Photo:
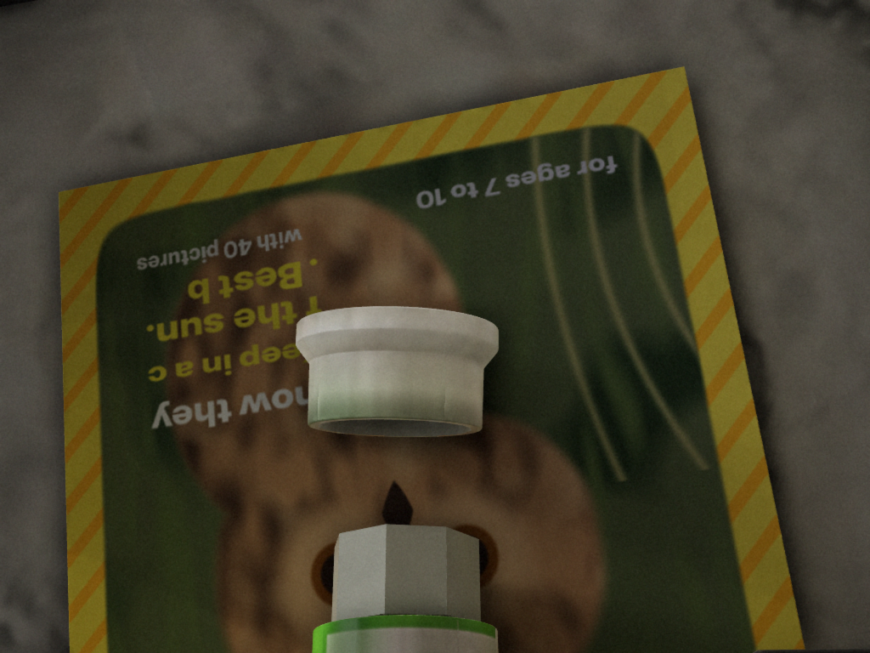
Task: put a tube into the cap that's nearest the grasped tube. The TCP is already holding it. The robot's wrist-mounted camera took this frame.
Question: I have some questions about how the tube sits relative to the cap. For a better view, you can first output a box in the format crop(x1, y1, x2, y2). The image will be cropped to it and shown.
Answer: crop(160, 273, 540, 653)
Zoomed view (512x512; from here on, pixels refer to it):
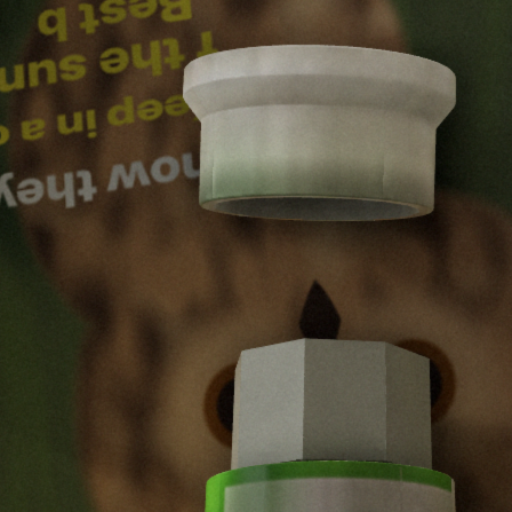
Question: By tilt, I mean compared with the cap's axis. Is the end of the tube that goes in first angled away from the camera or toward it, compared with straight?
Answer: away
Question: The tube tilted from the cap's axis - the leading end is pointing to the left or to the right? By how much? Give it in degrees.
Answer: 1 degree left
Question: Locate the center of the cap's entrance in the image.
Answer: [316, 209]
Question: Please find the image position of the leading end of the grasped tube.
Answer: [330, 363]
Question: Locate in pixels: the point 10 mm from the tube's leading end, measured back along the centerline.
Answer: [330, 448]
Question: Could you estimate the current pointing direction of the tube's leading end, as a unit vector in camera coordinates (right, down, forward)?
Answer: [-0.01, -0.90, 0.45]
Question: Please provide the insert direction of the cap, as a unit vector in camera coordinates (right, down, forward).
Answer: [0.02, -0.98, 0.21]
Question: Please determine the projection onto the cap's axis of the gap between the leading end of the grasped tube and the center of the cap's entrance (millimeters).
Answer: 18.5
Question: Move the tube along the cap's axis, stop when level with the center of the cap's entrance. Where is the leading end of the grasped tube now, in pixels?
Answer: [334, 209]
